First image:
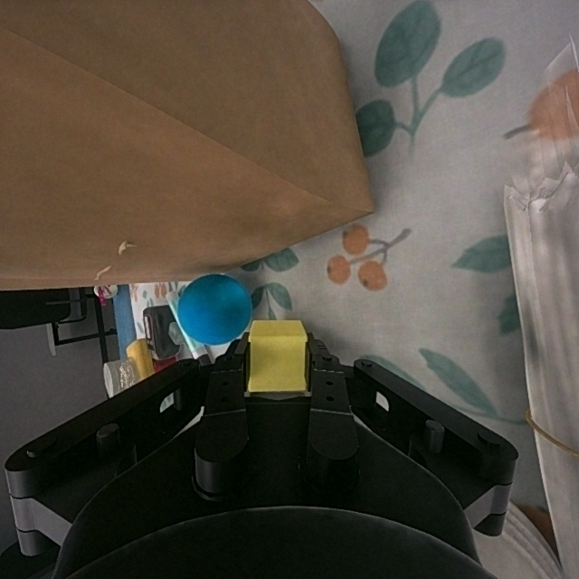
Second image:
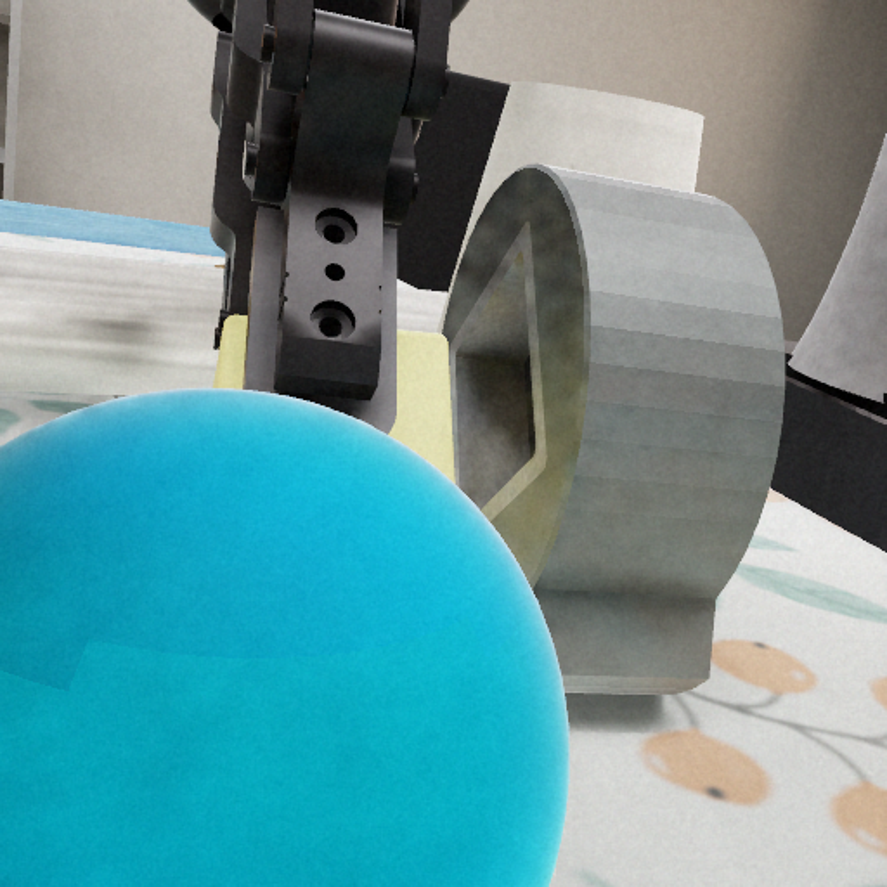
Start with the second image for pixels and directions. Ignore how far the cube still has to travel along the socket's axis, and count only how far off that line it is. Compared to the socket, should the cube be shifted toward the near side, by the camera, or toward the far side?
Toward the far side, 7.7 mm.
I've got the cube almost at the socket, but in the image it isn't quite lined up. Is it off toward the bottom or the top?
bottom
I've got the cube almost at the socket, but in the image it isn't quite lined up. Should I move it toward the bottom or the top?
top
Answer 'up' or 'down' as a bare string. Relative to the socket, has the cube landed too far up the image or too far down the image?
down
